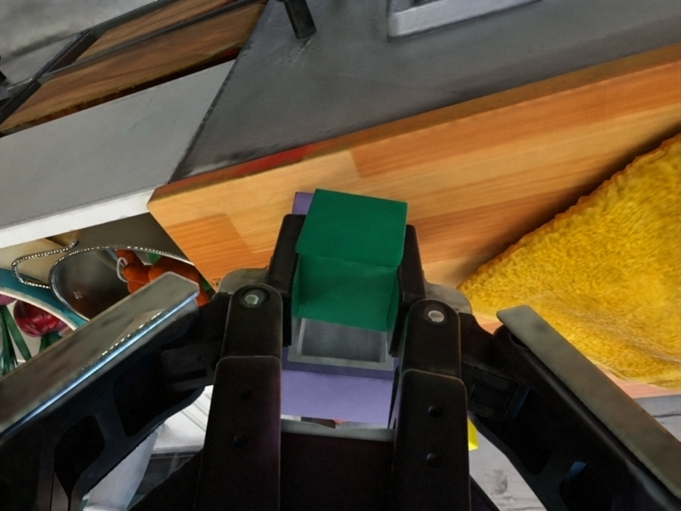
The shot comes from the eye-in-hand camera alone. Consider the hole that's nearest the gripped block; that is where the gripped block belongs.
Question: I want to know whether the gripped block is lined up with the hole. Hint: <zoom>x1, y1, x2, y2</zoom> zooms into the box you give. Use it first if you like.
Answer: <zoom>210, 160, 470, 420</zoom>
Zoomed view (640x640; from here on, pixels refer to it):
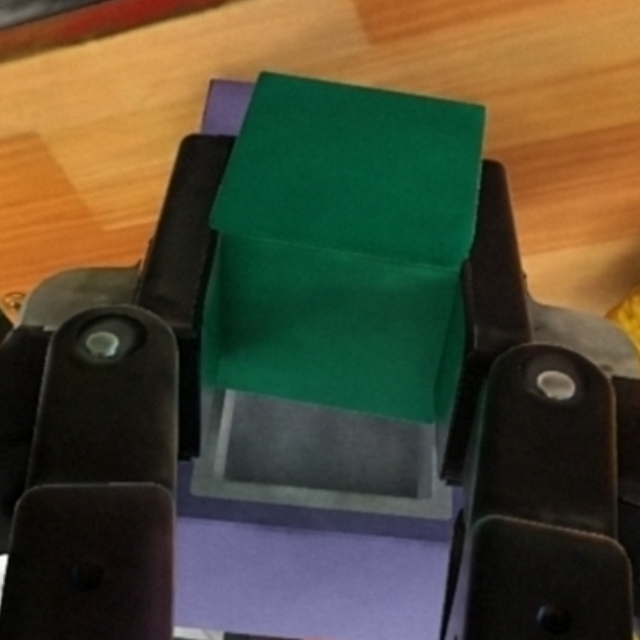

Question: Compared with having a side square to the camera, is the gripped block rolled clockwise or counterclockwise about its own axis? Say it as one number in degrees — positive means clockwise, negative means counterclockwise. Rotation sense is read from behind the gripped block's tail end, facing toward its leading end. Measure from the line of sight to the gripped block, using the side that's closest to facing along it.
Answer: 4

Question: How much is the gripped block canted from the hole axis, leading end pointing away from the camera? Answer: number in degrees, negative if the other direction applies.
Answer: -1

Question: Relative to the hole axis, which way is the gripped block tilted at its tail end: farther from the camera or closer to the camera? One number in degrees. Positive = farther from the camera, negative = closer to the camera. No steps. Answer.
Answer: 1

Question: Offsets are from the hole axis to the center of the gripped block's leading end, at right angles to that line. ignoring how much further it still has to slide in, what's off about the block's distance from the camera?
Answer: it's too far

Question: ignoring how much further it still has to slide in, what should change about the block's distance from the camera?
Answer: make it closer

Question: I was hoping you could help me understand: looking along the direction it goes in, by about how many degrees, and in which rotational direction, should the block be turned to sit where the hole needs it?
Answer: 6° counterclockwise

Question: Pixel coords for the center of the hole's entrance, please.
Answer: x=329, y=399

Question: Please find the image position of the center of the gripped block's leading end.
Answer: x=338, y=321

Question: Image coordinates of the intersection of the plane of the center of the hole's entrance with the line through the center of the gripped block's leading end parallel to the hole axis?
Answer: x=330, y=389

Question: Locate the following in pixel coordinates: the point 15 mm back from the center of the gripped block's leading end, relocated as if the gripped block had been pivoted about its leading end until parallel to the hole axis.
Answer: x=347, y=246
